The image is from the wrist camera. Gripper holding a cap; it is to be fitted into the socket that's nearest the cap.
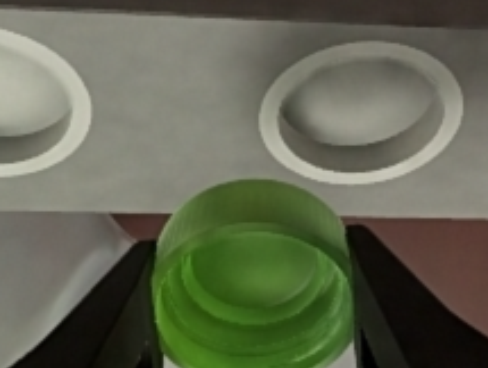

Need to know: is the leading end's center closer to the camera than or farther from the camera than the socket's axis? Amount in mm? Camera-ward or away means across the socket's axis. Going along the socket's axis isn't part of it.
Closer, 3.1 mm
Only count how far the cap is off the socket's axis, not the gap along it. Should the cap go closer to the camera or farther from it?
Farther
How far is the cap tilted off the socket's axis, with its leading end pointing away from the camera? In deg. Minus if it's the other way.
15
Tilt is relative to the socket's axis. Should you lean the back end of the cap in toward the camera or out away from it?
away
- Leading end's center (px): x=254, y=252
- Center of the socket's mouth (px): x=361, y=117
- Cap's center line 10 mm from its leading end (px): x=255, y=297
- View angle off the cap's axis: 39 degrees
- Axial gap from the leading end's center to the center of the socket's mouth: 29.5 mm
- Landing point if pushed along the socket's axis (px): x=249, y=119
